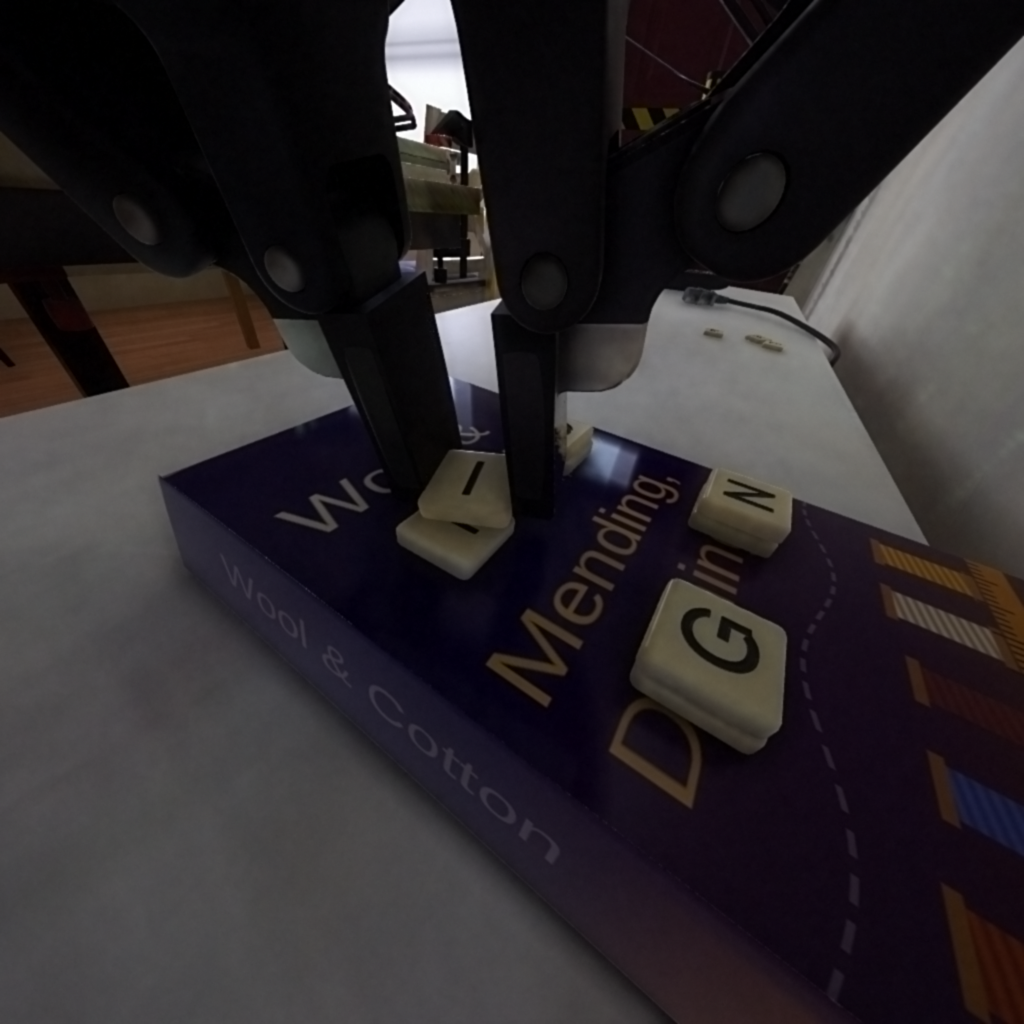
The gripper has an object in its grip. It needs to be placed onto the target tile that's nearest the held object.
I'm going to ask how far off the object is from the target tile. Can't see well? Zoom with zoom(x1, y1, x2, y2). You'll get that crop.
zoom(370, 370, 620, 620)
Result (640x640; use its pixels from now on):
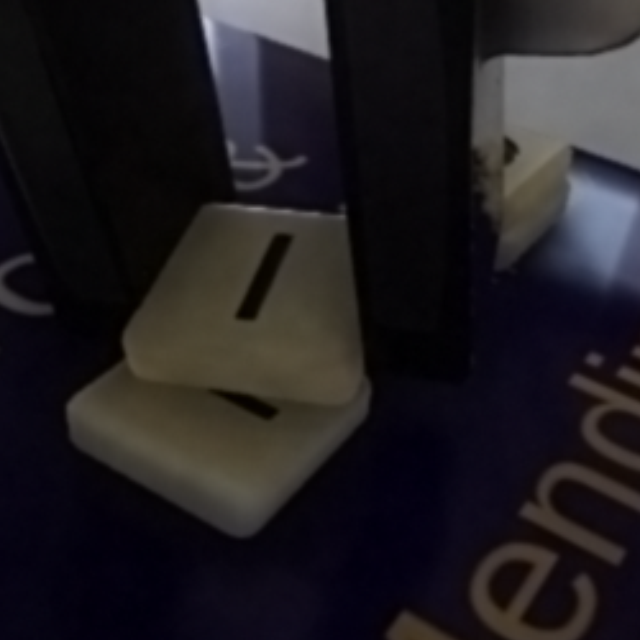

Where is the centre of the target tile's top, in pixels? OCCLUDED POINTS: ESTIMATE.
(224, 388)

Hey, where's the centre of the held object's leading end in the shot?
(271, 313)

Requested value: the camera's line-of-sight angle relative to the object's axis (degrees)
48

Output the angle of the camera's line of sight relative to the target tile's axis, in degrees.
49

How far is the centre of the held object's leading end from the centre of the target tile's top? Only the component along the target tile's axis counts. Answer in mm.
4 mm

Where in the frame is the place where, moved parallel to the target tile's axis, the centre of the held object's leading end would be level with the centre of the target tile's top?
(270, 349)

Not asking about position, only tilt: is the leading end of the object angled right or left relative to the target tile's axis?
Right

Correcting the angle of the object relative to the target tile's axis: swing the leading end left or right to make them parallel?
Left

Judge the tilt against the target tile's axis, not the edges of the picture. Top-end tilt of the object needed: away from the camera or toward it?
The top end needs tilting 5° away from the camera.

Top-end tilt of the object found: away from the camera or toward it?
The top end is tilted 5° toward the camera.

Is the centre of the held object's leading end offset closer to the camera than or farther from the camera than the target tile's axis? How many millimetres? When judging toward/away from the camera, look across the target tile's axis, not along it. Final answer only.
5 mm farther

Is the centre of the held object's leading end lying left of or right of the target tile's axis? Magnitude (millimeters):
4 mm right

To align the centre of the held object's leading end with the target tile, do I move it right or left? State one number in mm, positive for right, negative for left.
-4

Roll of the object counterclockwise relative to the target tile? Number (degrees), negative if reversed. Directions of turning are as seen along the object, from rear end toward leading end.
+18

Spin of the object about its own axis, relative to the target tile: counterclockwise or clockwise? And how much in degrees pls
18° counterclockwise

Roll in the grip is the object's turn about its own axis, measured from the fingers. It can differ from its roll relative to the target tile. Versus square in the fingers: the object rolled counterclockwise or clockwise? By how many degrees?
1° counterclockwise

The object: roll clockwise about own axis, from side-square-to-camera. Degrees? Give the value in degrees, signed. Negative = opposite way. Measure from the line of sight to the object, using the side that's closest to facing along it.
+24
